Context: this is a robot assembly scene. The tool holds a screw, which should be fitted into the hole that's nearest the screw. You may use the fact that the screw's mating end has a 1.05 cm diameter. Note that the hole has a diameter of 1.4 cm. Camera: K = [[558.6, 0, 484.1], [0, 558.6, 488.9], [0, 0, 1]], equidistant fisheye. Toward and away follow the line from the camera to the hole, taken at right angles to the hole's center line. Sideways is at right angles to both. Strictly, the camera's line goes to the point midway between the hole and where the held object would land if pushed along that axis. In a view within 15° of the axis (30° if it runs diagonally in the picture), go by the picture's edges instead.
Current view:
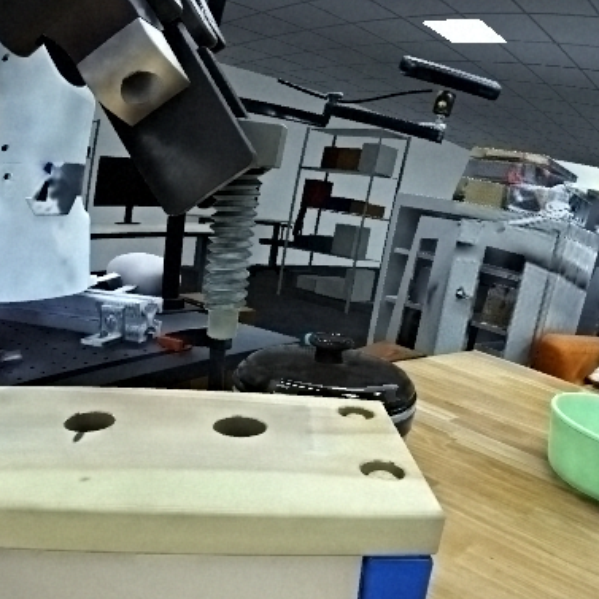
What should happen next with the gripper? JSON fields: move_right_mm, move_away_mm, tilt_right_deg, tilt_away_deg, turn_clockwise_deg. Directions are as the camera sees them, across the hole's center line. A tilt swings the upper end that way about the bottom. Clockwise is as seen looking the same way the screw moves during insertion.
{"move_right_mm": 6.1, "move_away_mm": -3.3, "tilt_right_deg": 1, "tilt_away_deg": 3, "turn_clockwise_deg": 0}
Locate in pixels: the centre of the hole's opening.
(239, 425)
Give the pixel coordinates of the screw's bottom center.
(221, 335)
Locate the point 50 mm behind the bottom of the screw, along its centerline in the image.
(247, 128)
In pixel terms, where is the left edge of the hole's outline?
(212, 425)
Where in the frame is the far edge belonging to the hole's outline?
(239, 415)
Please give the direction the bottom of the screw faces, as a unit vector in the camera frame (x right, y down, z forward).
[-0.22, 0.85, 0.47]
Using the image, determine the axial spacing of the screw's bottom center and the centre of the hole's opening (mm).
22.2 mm
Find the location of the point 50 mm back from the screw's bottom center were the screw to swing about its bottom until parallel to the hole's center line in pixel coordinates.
(251, 130)
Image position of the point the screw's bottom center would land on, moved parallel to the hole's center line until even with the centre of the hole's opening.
(216, 420)
